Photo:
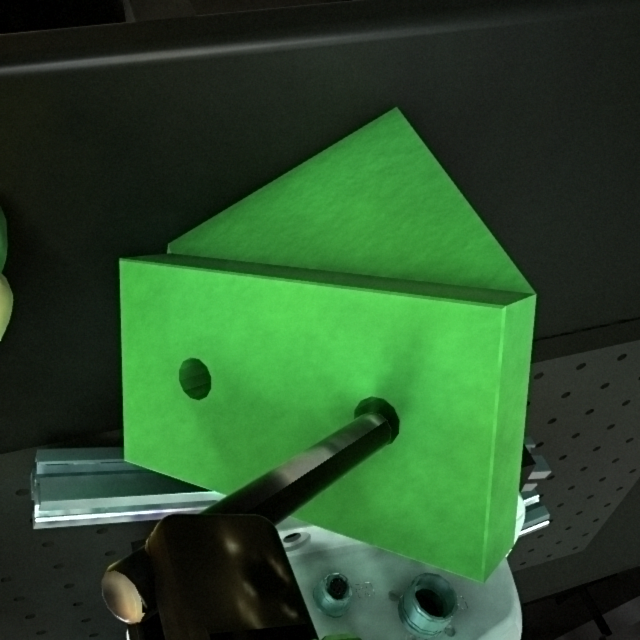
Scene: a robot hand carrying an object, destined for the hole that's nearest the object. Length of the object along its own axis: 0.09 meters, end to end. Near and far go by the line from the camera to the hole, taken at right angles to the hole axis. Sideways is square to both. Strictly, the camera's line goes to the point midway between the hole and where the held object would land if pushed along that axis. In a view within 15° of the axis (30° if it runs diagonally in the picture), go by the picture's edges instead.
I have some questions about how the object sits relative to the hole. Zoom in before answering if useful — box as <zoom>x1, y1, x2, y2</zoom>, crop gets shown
<zoom>290, 360, 430, 500</zoom>
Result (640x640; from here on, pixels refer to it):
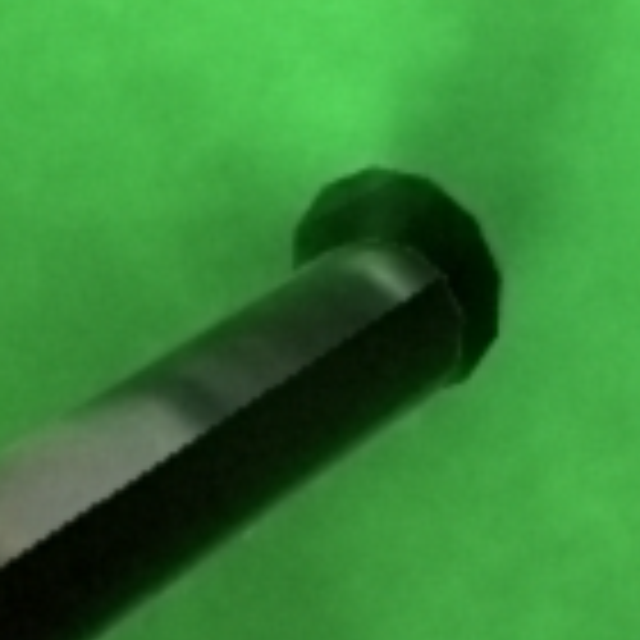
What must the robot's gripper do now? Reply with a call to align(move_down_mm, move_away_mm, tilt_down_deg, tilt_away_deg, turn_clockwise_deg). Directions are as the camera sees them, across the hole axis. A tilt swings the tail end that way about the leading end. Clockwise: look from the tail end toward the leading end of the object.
align(-1.6, -0.1, -2, 2, 0)
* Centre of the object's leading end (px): [396, 312]
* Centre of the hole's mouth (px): [394, 282]
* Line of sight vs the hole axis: 33 degrees
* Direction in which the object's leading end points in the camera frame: [0.50, -0.16, 0.85]
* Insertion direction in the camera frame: [0.55, -0.15, 0.82]
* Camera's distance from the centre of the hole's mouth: 18.6 cm
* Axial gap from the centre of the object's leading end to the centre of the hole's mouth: 1.2 mm
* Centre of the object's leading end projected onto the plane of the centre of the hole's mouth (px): [406, 307]
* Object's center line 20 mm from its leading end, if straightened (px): [208, 419]
